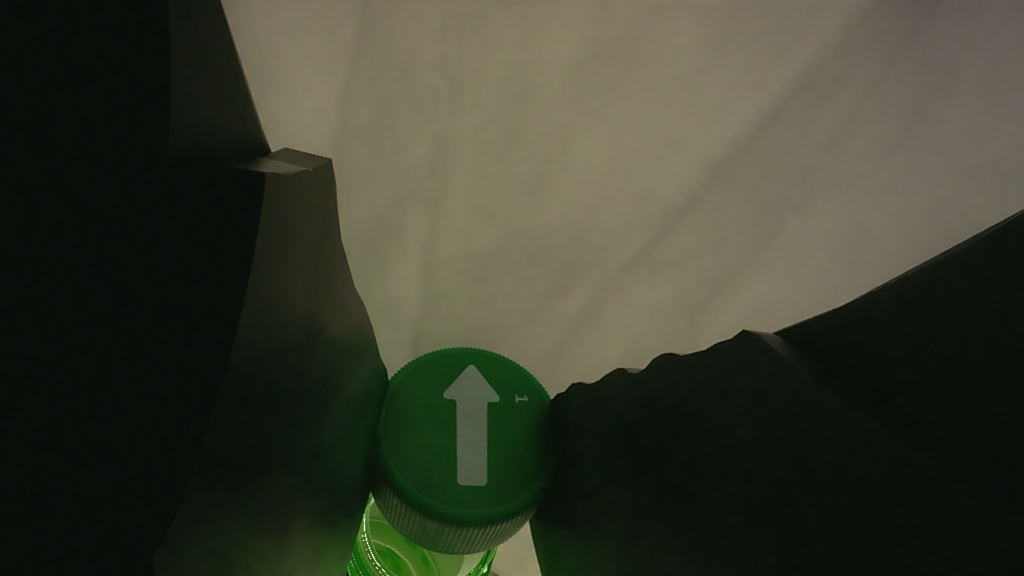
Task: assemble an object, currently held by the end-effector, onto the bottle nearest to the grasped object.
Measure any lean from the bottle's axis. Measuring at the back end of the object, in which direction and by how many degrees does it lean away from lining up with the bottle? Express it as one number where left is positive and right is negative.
+7.3°

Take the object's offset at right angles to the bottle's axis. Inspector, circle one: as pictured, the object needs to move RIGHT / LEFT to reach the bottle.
Left

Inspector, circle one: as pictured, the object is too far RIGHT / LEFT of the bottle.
Right

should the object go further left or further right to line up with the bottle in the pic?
further left

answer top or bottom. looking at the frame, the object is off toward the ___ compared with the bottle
top

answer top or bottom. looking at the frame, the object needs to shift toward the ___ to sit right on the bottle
bottom

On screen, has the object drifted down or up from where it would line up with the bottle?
Up

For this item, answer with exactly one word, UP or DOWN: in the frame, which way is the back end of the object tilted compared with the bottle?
UP

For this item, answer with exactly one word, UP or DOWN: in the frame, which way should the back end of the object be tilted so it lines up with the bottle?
DOWN
